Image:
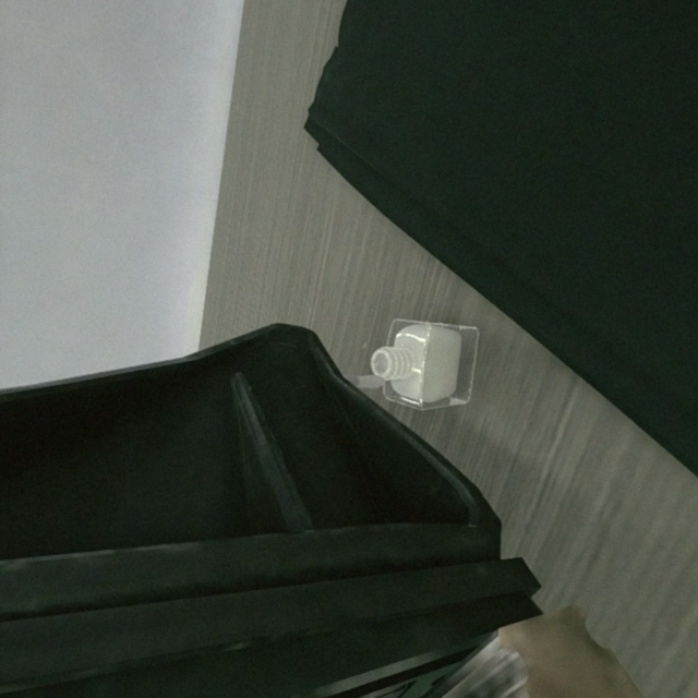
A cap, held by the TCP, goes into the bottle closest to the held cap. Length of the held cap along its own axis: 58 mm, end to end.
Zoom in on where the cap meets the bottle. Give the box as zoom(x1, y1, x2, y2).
zoom(310, 320, 420, 430)
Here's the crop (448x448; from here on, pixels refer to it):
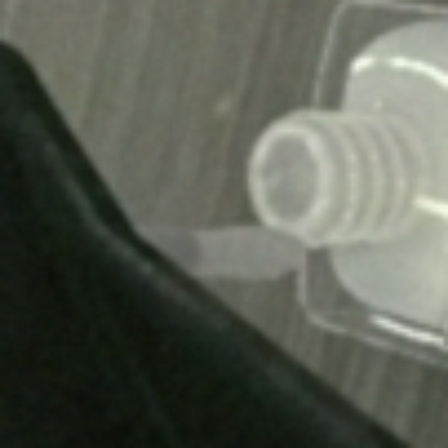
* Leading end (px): (298, 250)
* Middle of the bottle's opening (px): (286, 178)
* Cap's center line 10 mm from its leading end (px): (203, 253)
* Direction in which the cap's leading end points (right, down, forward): [0.82, 0.03, 0.57]
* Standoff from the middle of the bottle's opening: 0.8 mm
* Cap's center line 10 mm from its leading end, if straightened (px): (208, 255)
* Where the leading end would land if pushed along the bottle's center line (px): (305, 250)
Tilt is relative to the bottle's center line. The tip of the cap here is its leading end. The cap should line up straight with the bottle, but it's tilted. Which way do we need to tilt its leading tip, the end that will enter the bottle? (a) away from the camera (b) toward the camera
a
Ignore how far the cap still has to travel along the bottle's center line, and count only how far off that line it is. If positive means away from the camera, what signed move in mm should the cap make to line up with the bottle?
+1.9 mm
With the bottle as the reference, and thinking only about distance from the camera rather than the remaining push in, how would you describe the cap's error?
Closer to the camera than the target
